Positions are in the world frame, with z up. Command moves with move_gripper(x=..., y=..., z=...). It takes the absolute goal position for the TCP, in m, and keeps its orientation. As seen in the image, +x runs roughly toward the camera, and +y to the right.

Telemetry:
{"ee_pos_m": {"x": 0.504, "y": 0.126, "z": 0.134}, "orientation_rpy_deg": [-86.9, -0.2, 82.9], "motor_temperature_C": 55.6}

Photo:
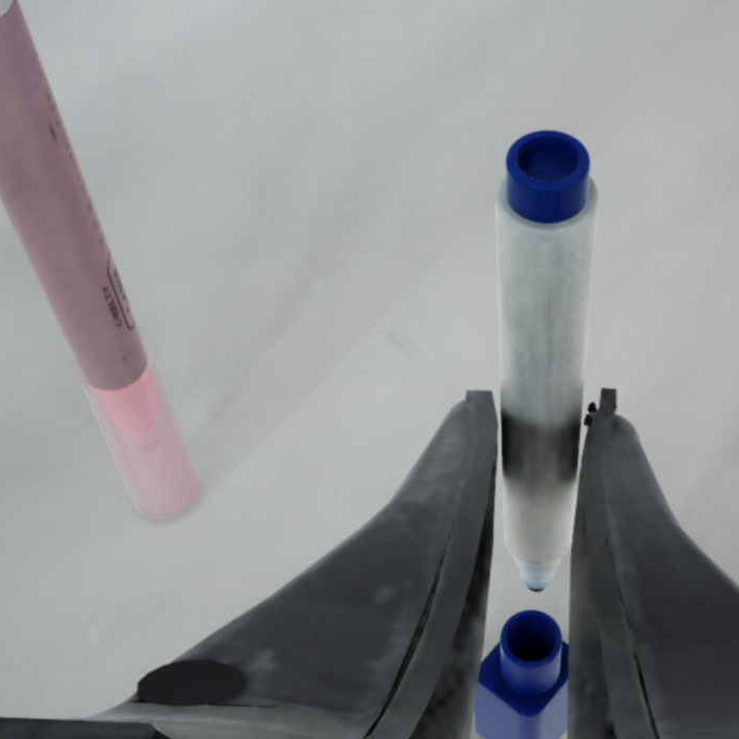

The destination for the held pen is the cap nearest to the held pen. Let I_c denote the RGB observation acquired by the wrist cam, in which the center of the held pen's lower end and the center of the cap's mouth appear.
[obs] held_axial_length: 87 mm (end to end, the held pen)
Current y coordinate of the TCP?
0.126
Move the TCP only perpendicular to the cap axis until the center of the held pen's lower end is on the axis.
move_gripper(x=0.510, y=0.125, z=0.134)
